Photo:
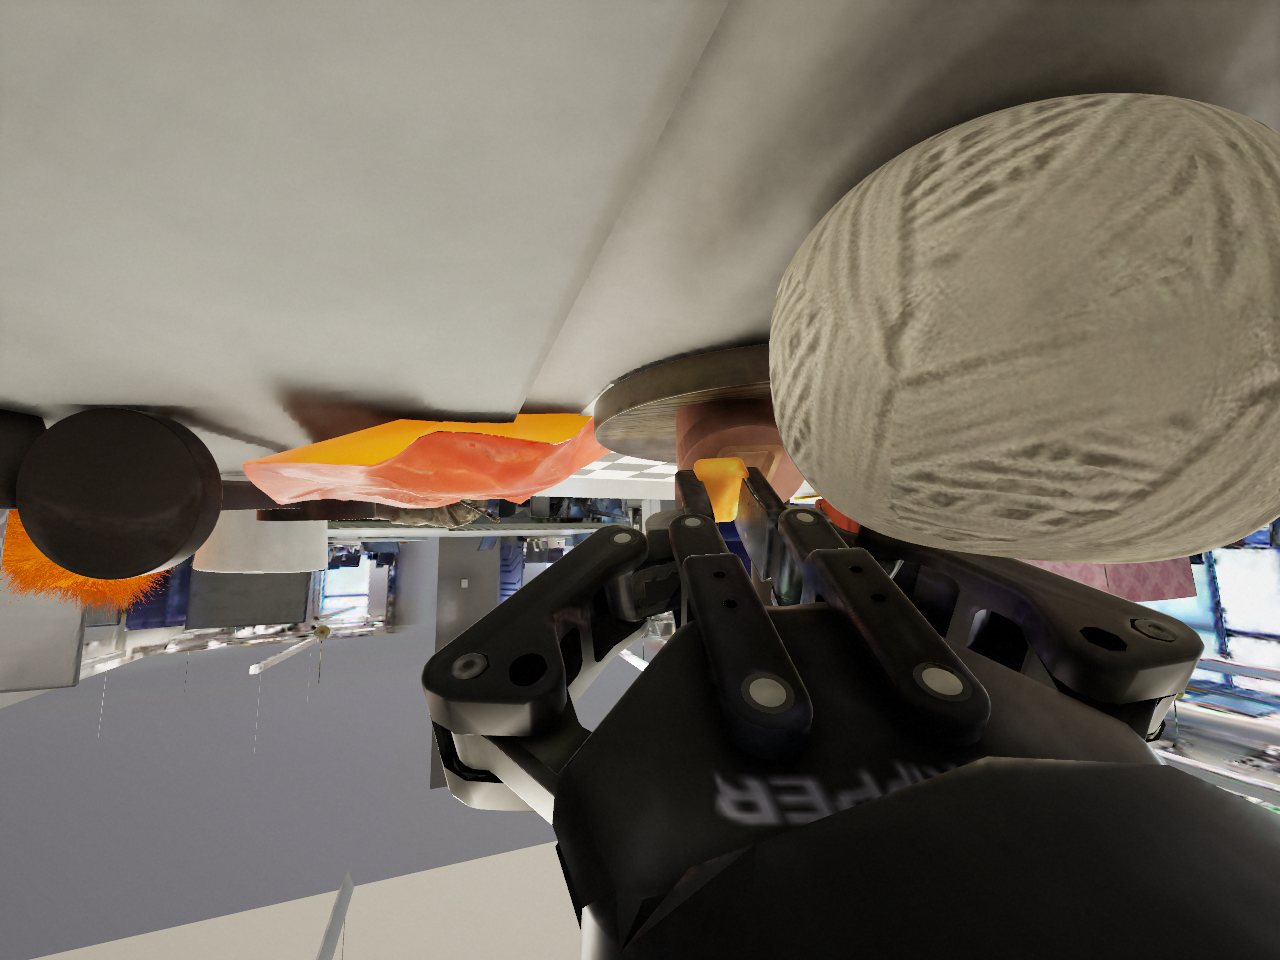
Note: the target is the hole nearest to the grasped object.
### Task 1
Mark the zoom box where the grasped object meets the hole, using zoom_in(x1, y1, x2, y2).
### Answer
zoom_in(590, 350, 810, 570)
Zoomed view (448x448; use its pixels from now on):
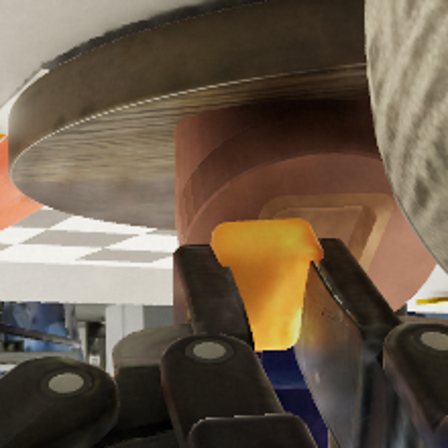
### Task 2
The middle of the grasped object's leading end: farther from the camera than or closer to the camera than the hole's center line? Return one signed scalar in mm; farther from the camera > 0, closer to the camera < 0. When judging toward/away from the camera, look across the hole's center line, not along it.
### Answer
-10.0
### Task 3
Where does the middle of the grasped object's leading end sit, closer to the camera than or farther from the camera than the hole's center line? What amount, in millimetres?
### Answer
Closer, 10.0 mm
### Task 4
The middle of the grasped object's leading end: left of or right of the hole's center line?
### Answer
Left
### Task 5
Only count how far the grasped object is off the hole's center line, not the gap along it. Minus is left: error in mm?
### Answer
-10.4 mm
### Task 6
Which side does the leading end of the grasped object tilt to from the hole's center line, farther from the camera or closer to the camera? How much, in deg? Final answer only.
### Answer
Farther, 6°
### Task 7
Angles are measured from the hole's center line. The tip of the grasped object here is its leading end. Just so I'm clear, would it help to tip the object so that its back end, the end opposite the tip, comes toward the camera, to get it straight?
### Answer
No
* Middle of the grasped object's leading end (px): [251, 265]
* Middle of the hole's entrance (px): [311, 256]
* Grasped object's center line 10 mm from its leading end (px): [261, 302]
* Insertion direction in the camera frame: [-0.02, -0.69, 0.73]
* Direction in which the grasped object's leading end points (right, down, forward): [-0.04, -0.60, 0.80]
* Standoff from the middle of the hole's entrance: 9.2 mm
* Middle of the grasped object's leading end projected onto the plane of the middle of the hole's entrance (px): [245, 229]
